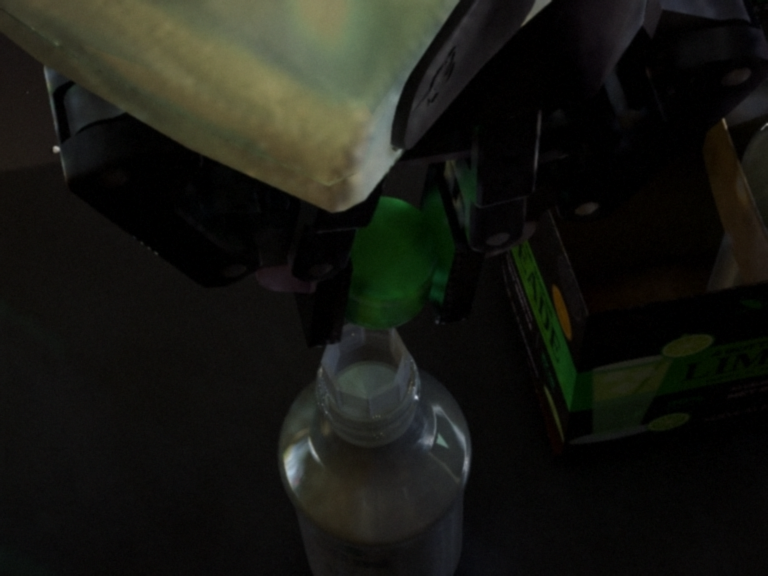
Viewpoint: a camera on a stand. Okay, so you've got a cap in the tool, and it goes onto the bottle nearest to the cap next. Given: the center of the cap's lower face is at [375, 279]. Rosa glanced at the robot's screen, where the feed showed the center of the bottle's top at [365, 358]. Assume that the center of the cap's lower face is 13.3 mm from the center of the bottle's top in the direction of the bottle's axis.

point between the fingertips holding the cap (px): [375, 296]
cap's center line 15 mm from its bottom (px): [381, 250]
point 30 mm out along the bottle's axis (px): [360, 308]
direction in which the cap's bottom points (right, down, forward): [-0.10, 0.42, 0.90]
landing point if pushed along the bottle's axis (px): [377, 302]
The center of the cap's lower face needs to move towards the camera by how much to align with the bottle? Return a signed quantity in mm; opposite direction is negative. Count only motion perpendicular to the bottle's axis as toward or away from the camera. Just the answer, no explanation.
13
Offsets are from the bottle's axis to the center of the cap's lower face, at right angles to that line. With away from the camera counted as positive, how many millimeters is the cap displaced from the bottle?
13 mm
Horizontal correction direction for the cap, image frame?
left
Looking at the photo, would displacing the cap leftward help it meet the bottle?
Yes
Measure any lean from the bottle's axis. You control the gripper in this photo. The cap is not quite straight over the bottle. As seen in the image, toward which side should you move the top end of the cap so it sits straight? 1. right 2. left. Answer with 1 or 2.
2
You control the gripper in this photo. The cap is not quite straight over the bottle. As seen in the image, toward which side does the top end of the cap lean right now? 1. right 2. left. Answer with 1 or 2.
1
